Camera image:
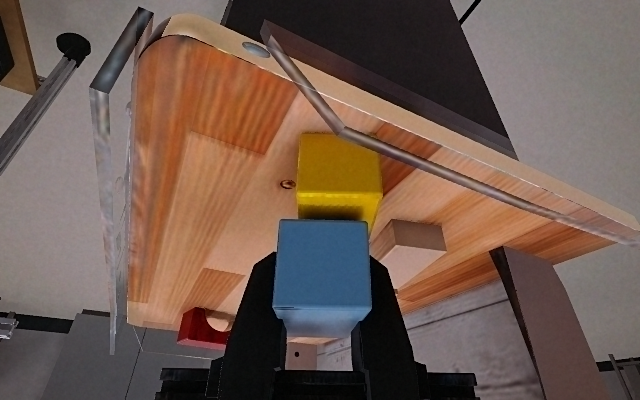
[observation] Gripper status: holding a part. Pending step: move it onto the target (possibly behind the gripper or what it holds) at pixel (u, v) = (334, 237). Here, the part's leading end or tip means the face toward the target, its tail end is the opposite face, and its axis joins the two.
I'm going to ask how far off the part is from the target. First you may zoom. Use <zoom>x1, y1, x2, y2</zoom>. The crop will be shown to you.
<zoom>240, 130, 440, 330</zoom>
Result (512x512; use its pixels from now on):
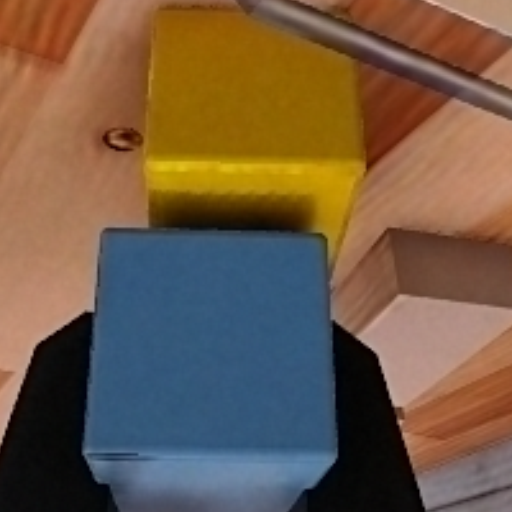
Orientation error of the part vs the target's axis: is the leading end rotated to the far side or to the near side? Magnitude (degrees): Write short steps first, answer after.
If it were straight, the part would be seen about 65° from end-on
It's seen about 69° from end-on
Its tail end leans 69 - 65 = 4° to the far side, so its leading end points to the near side
Answer: Near side, 4°
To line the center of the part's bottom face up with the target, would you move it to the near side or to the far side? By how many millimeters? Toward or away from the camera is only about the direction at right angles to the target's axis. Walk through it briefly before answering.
Leading end at (207, 312), target at (242, 275)
Gap along the axis ≈ 3.8 mm
Pushed straight on, it lands at (207, 290)
Its miss has a component of 14.7 px to the far side
Scale that way ≈ 2.9 px/mm
Offset = 14.7 / 2.9 = 5.1 mm
Answer: Near side, 5.1 mm
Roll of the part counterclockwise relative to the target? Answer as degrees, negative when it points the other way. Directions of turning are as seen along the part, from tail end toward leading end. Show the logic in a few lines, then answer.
Across its leading end, its midline runs from (115, 310) to (298, 314)
Matched to the target, that would run from (115, 310) to (298, 313)
So it's rolled about 1° clockwise
Answer: -1
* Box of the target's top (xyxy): [140, 162, 371, 352]
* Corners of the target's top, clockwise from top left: (140, 162), (371, 168), (312, 352), (155, 349)
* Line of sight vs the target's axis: 63°
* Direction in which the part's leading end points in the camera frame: [0.01, -0.87, 0.50]
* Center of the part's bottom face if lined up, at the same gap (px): (243, 298)
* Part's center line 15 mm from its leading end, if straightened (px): (205, 405)
